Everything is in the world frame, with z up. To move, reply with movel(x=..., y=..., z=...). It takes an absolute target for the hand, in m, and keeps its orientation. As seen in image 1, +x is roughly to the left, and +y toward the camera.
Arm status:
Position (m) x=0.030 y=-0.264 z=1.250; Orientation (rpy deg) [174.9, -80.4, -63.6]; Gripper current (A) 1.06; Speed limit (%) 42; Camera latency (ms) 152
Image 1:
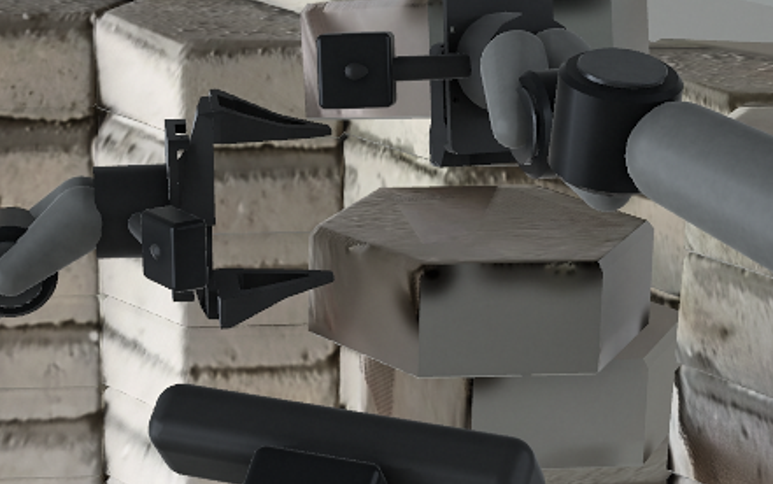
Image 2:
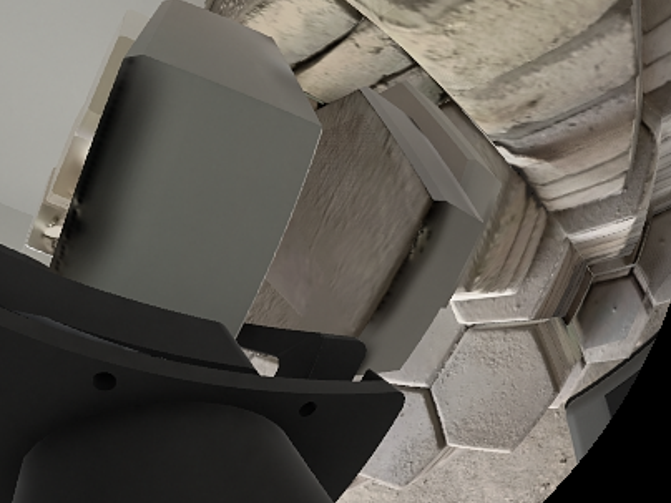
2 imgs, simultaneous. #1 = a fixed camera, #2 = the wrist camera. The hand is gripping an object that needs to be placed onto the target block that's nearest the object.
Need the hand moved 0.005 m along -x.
movel(x=0.025, y=-0.264, z=1.250)
